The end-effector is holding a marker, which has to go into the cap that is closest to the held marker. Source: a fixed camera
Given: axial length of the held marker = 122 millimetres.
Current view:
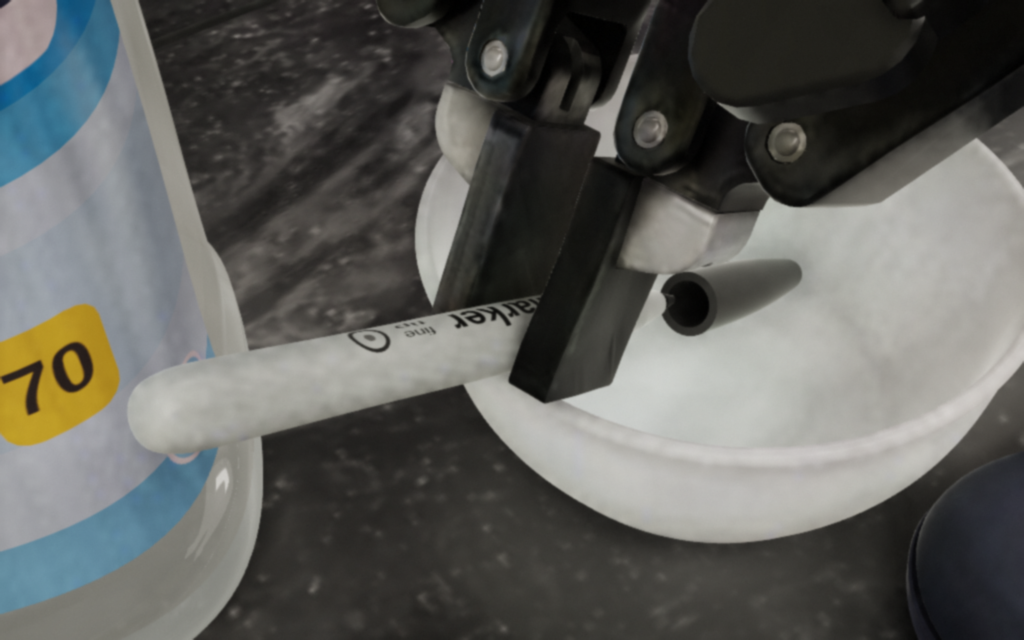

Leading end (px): (673,299)
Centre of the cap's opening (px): (687,304)
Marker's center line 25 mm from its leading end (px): (605,314)
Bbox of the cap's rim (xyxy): [667, 280, 709, 327]
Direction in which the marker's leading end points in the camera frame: [0.59, -0.12, 0.80]
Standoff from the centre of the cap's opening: 7.5 mm
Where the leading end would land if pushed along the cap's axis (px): (691,293)
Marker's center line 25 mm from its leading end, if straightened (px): (603,319)

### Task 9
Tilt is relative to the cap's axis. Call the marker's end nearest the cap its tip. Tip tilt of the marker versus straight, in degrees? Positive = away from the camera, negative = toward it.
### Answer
+2°

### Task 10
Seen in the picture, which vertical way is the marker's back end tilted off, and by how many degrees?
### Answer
Up, 2°

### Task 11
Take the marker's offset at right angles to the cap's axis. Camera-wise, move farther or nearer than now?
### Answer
Farther

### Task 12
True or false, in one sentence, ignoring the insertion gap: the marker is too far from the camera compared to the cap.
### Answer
False, it is not too far from the camera.
